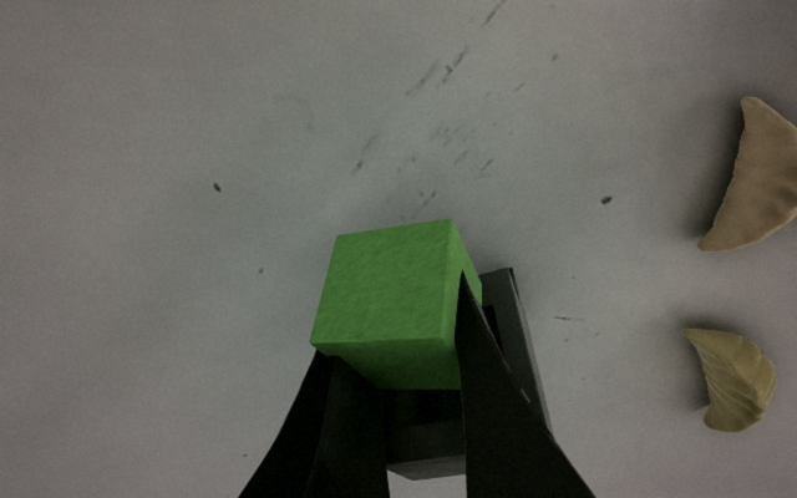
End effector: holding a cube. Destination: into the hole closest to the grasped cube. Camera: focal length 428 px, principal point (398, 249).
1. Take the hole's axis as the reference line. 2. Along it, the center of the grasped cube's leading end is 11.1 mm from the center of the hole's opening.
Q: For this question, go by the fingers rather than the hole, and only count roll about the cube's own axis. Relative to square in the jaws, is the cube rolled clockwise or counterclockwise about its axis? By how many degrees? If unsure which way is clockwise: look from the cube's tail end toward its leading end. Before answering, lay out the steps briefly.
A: Across its leading end, its midline runs from (376, 338) to (481, 333)
Square in the fingers, that would run from (375, 346) to (481, 324)
So it's rolled about 10° clockwise
Final answer: 10° clockwise
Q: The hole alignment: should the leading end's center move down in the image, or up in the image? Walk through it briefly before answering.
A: Leading end at (426, 335), hole at (448, 363)
Gap along the axis ≈ 11.1 mm
Pushed straight in, it lands at (437, 349)
Its miss has a component of 15.3 px up in the image
Scale that way ≈ 2.99 px/mm
Offset = 15.3 / 2.99 = 5.1 mm
Final answer: down
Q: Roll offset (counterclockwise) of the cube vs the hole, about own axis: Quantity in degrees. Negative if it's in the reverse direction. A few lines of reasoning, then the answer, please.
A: Across its leading end, its midline runs from (376, 338) to (481, 333)
Matched to the hole, that would run from (375, 346) to (481, 323)
So it's rolled about 10° clockwise
Final answer: -10
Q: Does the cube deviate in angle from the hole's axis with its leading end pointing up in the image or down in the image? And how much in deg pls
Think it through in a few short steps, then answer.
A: Leading end at (426, 335)
30 mm back along its center line: (388, 286)
If it were straight, that would be at (388, 288)
The difference has a component of 1.8 px up in the image
At about 3.39 px/mm, that's 1.8 / 3.39 = 0.5 mm
Its tail end leans asin(0.5 / 30) = 1° that way, so its leading end points down in the image
Final answer: 1° down
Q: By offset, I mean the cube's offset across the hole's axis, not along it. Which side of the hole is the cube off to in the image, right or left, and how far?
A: Left, 3.2 mm
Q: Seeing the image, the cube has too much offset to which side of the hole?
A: The left
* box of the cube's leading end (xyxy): [367, 284, 482, 390]
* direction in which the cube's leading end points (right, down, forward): [0.37, 0.57, 0.74]
